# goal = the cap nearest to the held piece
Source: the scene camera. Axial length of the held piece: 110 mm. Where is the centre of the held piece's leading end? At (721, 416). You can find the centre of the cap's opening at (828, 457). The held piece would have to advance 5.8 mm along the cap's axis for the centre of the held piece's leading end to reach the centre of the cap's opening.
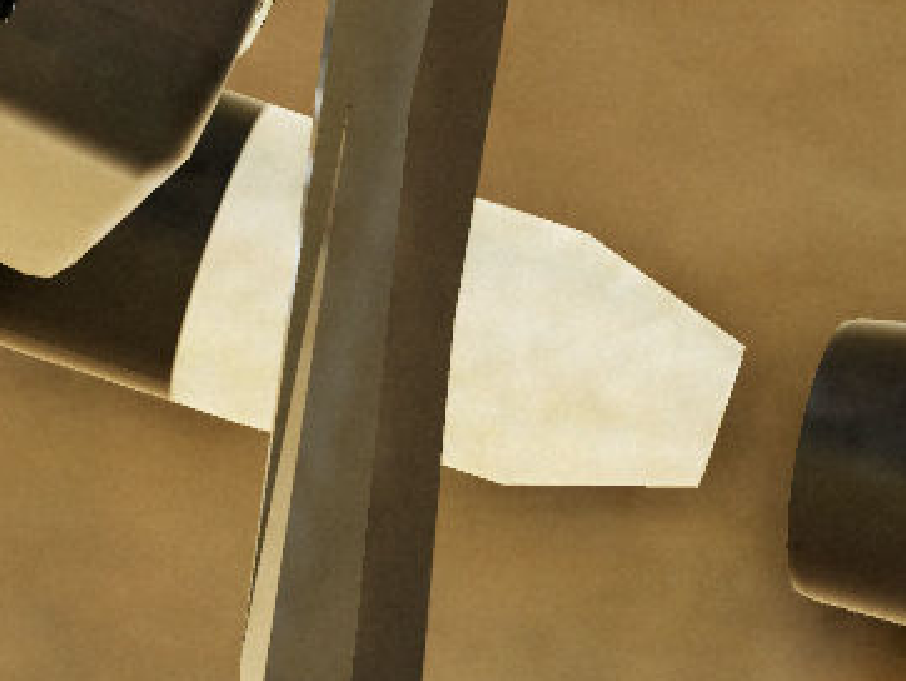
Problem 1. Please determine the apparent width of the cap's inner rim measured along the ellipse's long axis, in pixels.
269 px

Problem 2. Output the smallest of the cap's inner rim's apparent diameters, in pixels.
53 px

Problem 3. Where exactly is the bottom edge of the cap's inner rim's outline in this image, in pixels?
(804, 591)

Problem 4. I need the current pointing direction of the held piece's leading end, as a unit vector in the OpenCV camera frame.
[0.94, 0.31, -0.17]

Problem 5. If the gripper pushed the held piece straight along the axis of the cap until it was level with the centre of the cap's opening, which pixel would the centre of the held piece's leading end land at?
(826, 435)

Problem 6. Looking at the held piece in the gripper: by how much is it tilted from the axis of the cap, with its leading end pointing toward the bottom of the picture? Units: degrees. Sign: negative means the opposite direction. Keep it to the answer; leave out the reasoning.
8

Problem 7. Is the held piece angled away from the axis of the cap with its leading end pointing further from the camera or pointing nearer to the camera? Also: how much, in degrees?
further, 11°

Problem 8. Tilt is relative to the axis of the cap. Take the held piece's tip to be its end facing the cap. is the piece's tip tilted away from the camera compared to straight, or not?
yes

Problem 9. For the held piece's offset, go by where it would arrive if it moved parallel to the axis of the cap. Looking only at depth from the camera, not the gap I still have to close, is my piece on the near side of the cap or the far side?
It's on the near side.

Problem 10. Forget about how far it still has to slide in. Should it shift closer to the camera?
No
